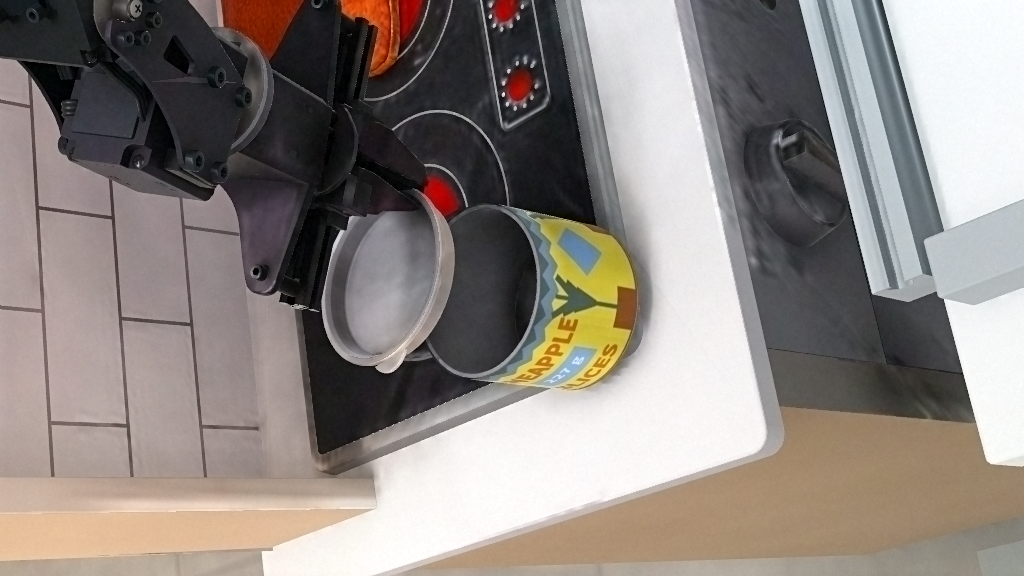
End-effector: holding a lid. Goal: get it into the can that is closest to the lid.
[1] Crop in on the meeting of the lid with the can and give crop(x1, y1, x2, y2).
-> crop(310, 170, 630, 490)
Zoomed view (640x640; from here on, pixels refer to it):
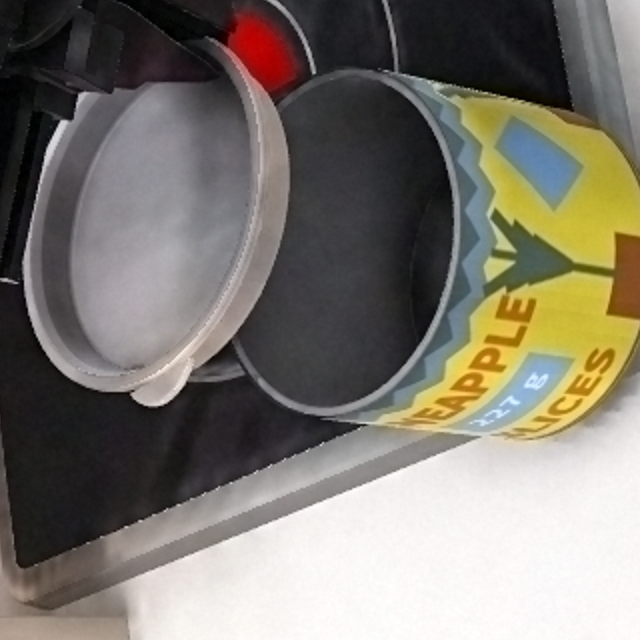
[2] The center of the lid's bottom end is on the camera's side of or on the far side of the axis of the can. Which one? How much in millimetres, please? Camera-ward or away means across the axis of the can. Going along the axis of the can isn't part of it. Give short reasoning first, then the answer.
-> Leading end at (179, 221), can at (333, 241)
Gap along the axis ≈ 21.2 mm
Pushed straight in, it lands at (267, 235)
Its miss has a component of 65.5 px away from the camera
Scale that way ≈ 3.76 px/mm
Offset = 65.5 / 3.76 = 17.4 mm
Final answer: Far side, 17.4 mm
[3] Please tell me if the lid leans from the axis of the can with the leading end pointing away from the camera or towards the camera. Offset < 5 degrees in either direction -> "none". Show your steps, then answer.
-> Leading end at (179, 221)
10 mm back along its center line: (135, 207)
If it were straight, that would be at (135, 214)
The difference has a component of 1.6 px away from the camera
At about 3.64 px/mm, that's 1.6 / 3.64 = 0.4 mm
Its back end leans asin(0.4 / 10) = 2° that way, so its leading end points towards the camera
Final answer: none
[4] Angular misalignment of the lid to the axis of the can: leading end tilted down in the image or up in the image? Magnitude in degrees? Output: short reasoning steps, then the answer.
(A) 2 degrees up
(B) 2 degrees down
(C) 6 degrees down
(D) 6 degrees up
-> Leading end at (179, 221)
10 mm back along its center line: (135, 207)
If it were straight, that would be at (135, 214)
The difference has a component of 6.4 px up in the image
At about 5.74 px/mm, that's 6.4 / 5.74 = 1.1 mm
Its back end leans asin(1.1 / 10) = 6° that way, so its leading end points down in the image
Final answer: C
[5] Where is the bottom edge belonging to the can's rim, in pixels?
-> (306, 405)
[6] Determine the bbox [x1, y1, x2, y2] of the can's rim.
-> [223, 77, 452, 405]
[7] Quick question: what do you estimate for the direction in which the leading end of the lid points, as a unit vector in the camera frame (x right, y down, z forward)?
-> [0.71, 0.23, 0.66]
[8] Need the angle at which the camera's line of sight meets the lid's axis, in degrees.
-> 53 degrees
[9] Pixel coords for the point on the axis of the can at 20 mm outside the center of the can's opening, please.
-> (249, 227)
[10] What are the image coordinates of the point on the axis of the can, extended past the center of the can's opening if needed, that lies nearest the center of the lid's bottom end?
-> (244, 226)
